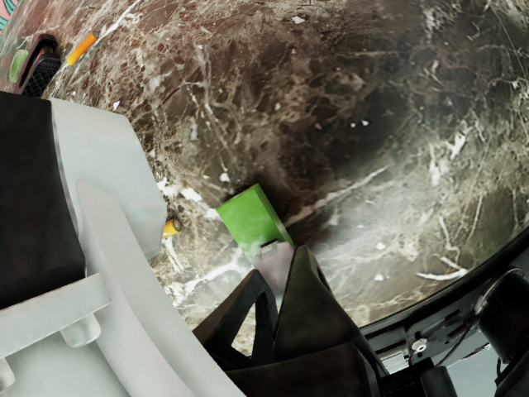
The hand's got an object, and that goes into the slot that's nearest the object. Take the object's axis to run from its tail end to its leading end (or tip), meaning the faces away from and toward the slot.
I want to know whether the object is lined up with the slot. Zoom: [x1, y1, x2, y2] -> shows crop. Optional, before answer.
[200, 190, 300, 290]
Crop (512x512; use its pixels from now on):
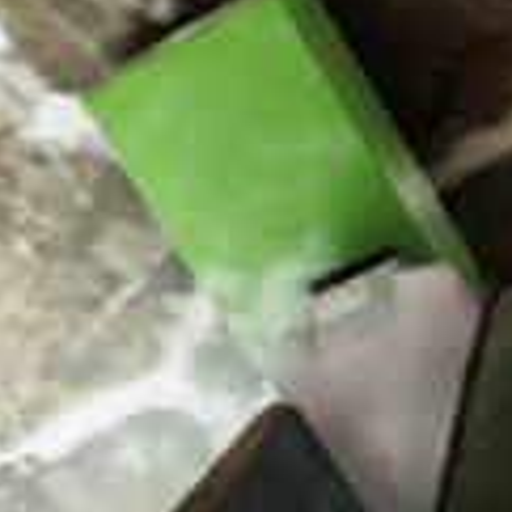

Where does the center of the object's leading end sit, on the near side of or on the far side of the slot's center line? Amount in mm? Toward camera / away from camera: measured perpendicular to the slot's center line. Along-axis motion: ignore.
3.0 mm to the near side

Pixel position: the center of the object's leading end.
(361, 280)

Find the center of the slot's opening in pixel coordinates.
(360, 279)

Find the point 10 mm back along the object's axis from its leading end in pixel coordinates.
(349, 320)

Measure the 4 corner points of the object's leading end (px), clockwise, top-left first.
(318, 291), (397, 253), (406, 268), (327, 305)

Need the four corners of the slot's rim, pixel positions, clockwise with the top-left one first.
(309, 284), (392, 244), (410, 275), (328, 313)

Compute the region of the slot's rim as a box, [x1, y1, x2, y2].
[309, 244, 410, 313]

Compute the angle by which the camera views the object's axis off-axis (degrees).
26

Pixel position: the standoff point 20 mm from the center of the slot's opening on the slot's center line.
(333, 363)

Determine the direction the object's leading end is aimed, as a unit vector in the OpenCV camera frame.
[0.16, -0.23, 0.96]

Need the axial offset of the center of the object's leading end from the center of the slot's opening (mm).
5.9

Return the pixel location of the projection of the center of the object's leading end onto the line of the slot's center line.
(352, 302)

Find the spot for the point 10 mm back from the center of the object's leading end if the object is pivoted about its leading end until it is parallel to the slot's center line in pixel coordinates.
(349, 321)

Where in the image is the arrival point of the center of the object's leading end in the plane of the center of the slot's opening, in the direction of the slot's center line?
(368, 258)
